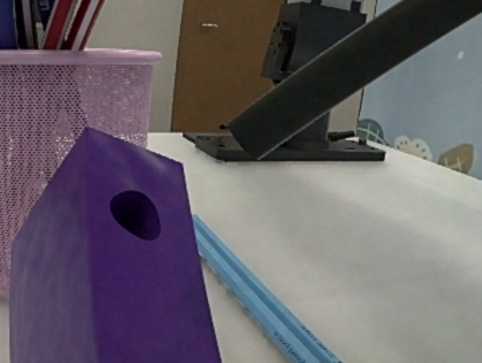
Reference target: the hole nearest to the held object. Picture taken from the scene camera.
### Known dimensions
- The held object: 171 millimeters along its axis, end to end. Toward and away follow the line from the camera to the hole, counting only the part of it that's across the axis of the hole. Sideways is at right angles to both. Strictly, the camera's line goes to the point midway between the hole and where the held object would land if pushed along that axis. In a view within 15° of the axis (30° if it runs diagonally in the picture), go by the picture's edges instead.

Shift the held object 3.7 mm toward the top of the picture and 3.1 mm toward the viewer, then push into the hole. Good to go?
Not yet. Swing the held object's back end 6° toward the top of the picture and 5° toward the viewer, pivoting on its leading end. Then make that move, and guide it straight in.
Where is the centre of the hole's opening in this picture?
(137, 214)
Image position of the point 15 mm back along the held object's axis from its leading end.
(328, 78)
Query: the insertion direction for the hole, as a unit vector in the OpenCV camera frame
[-0.72, 0.52, 0.45]
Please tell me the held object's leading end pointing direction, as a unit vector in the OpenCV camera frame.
[-0.81, 0.48, 0.34]
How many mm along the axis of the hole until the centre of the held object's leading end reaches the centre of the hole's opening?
22.2 mm
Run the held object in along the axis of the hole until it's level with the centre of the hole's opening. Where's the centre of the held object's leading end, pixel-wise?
(160, 220)
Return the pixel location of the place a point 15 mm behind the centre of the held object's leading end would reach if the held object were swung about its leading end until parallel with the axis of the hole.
(319, 71)
